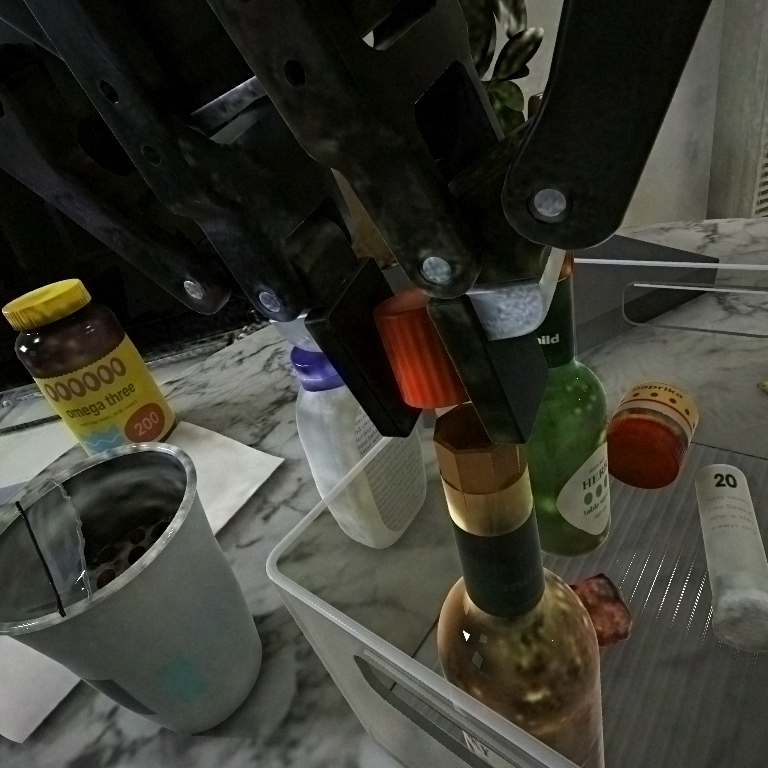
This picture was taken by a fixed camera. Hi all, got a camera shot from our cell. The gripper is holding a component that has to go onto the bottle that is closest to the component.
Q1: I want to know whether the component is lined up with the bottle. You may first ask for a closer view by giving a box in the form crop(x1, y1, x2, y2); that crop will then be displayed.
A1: crop(330, 230, 570, 470)
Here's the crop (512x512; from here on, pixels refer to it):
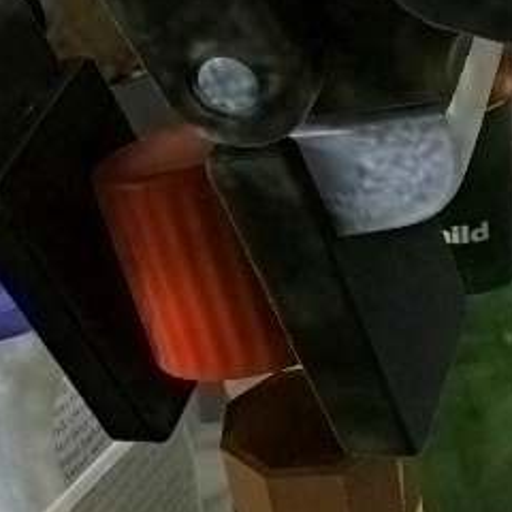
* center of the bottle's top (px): x=307, y=419
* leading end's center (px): x=260, y=331
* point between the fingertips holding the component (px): x=286, y=379
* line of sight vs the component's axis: 69°
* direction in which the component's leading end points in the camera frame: [0.29, 0.90, 0.32]
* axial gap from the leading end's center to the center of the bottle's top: 9.3 mm
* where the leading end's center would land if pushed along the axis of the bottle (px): x=274, y=401
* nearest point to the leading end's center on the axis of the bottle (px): x=293, y=347
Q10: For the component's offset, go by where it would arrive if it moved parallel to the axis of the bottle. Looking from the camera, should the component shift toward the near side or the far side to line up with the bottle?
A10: Near side
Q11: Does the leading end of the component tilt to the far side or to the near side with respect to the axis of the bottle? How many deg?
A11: near side, 13°
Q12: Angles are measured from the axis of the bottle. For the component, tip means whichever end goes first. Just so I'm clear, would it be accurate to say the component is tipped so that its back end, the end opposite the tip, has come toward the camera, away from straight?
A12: No
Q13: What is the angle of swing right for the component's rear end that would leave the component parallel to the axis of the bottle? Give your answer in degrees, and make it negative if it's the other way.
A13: 4
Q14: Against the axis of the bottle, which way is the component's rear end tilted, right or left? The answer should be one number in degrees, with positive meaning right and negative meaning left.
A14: -4
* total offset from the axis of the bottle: 4.9 mm
